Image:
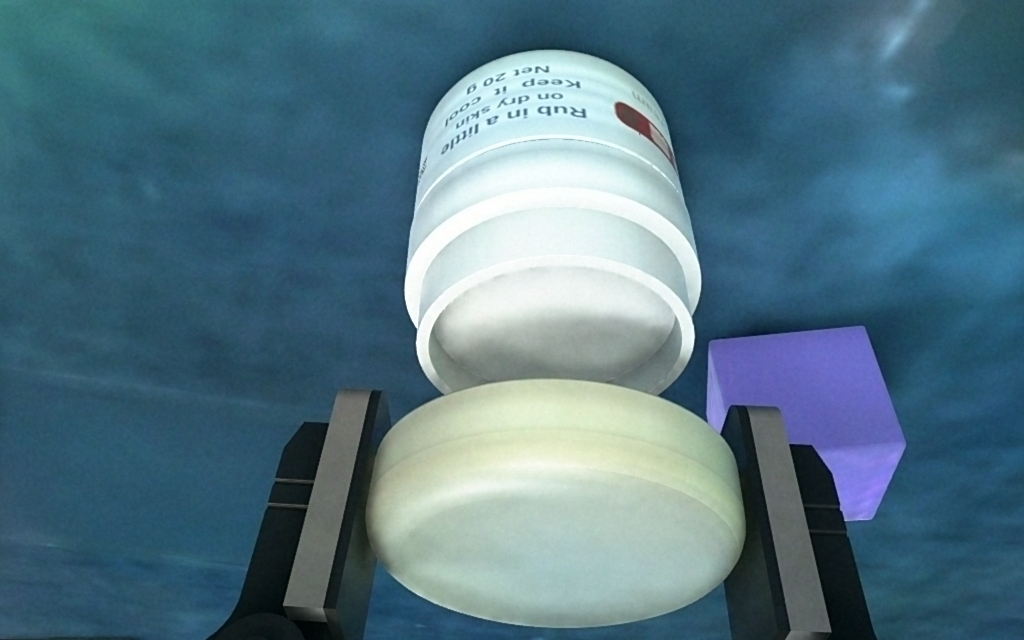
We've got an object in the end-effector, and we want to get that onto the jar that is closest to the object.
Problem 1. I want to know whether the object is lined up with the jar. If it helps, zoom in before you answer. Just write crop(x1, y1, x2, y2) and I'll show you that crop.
crop(190, 150, 680, 640)
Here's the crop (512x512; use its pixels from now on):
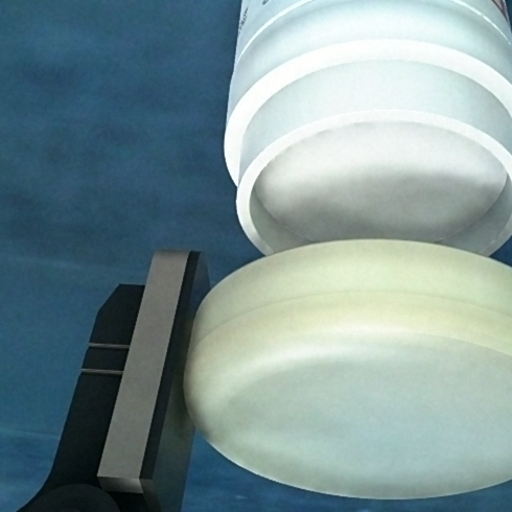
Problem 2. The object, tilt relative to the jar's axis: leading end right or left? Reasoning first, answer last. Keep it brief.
Leading end at (380, 346)
10 mm back along its center line: (379, 409)
If it were straight, that would be at (383, 410)
The difference has a component of 3.9 px left
At about 7.13 px/mm, that's 3.9 / 7.13 = 0.5 mm
Its back end leans asin(0.5 / 10) = 3° that way, so its leading end points right
Final answer: Right
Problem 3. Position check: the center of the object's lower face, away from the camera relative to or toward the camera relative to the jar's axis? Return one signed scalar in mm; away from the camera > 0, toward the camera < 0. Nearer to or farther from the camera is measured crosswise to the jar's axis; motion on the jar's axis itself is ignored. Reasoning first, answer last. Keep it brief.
Leading end at (380, 346), jar at (381, 210)
Gap along the axis ≈ 18.0 mm
Pushed straight on, it lands at (376, 246)
Its miss has a component of 35.4 px away from the camera
Scale that way ≈ 3.77 px/mm
Offset = 35.4 / 3.77 = 9.4 mm
Final answer: 9.4
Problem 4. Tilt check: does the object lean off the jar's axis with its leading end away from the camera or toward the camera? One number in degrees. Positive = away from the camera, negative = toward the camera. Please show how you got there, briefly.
If it were straight, the object would be seen about 61° from end-on
It's seen about 61° from end-on
Its back end leans 61 - 61 = 0°
Final answer: 0
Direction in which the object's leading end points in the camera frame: [0.05, -0.76, 0.64]
